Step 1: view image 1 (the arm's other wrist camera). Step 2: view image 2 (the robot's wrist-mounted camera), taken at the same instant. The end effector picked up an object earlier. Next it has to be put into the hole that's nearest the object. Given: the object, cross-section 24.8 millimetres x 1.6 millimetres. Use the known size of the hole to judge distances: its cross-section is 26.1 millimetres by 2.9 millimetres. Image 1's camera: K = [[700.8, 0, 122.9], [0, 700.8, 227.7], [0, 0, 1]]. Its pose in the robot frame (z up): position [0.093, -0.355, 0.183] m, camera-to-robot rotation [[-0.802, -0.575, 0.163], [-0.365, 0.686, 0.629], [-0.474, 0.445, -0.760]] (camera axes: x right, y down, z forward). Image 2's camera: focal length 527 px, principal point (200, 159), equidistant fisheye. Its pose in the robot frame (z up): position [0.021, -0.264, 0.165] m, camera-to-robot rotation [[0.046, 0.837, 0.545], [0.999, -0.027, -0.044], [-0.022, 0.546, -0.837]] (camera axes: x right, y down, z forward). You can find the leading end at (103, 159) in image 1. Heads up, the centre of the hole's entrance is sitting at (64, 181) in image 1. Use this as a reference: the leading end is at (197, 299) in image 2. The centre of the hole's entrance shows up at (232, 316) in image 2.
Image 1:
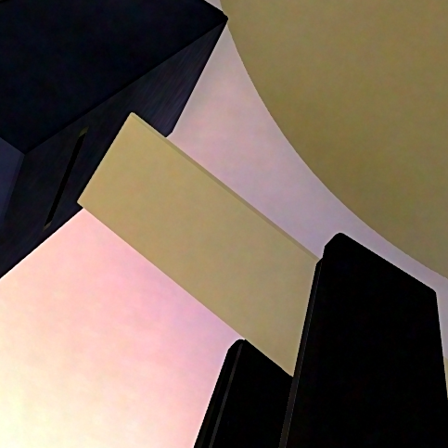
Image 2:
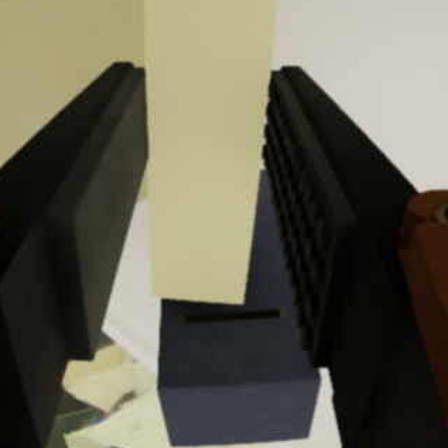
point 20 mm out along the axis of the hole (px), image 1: (140, 235)
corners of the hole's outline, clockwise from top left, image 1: (78, 137), (86, 132), (51, 220), (44, 226)
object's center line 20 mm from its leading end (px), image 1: (179, 220)
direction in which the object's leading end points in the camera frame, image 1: [-0.77, -0.63, 0.11]
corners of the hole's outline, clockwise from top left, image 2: (184, 315), (279, 309), (280, 317), (184, 322)
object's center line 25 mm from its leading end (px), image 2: (200, 230)
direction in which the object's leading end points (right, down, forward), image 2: [-0.03, 0.84, 0.54]
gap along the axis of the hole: 5.3 mm
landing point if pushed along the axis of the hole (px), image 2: (198, 312)
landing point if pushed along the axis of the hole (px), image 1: (82, 145)
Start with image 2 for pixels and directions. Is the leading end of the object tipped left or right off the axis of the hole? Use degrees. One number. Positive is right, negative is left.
-5
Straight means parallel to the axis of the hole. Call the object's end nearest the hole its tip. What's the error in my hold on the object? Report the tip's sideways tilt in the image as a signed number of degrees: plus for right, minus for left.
-5°
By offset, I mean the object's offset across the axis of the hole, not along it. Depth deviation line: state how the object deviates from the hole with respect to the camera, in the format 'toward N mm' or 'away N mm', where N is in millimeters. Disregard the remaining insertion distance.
away 2.3 mm
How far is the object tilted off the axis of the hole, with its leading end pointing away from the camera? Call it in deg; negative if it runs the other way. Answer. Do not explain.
0
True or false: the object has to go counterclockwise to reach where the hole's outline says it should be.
True.
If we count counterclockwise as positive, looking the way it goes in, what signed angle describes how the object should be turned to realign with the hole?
6°
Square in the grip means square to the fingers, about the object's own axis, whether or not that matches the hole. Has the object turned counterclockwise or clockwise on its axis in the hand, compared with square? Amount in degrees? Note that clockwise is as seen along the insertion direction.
3° clockwise
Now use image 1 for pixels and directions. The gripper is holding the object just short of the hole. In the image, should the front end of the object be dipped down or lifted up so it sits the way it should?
down
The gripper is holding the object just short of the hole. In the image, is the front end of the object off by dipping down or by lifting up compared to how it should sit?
up
